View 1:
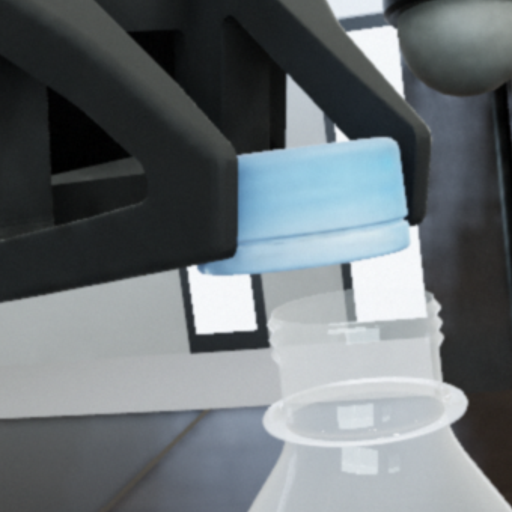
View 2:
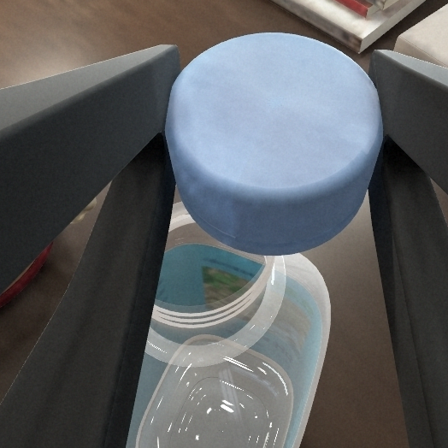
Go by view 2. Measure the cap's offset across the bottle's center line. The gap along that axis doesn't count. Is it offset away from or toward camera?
Away
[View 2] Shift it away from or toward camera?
Toward
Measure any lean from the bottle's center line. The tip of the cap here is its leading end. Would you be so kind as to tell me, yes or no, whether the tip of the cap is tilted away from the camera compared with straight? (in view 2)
Yes
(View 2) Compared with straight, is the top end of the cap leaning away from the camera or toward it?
Toward
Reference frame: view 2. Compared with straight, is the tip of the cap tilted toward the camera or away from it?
The tip is tilted 3.1° away from the camera.
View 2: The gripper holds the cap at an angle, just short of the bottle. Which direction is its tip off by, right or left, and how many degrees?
Right, 2.0 degrees
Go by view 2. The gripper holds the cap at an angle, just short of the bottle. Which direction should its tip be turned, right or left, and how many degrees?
Left, 2.0 degrees
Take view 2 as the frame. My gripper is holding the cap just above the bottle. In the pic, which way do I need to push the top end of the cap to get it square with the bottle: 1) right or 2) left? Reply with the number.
1
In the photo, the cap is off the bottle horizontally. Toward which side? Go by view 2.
The right side
